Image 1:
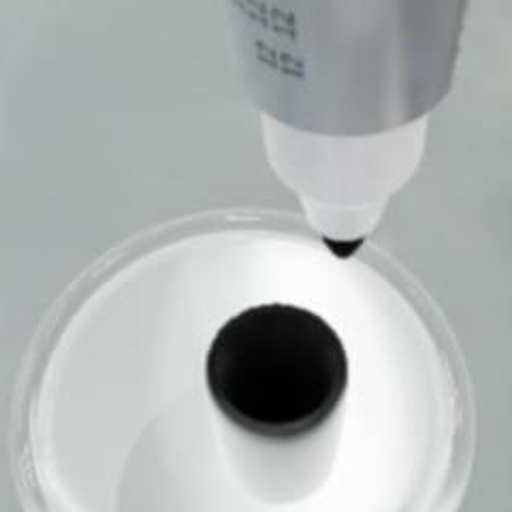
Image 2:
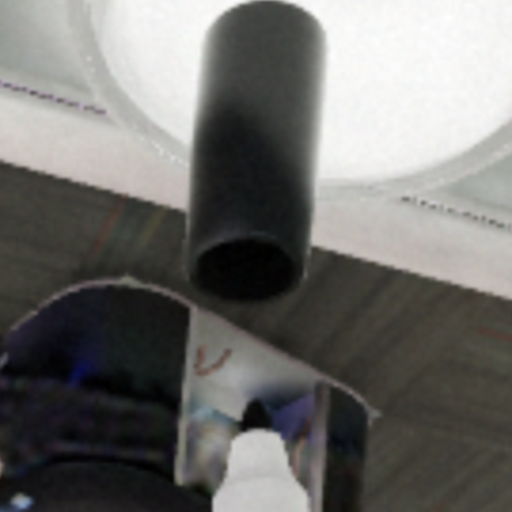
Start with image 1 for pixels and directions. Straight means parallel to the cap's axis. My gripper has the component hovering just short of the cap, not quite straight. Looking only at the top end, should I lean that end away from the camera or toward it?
Toward the camera.

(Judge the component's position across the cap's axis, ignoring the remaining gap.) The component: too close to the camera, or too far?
Too far

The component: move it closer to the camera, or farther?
Closer

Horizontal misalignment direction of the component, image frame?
right

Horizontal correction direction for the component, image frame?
left

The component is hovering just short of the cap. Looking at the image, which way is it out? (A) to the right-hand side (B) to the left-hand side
A

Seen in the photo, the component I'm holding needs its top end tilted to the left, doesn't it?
No
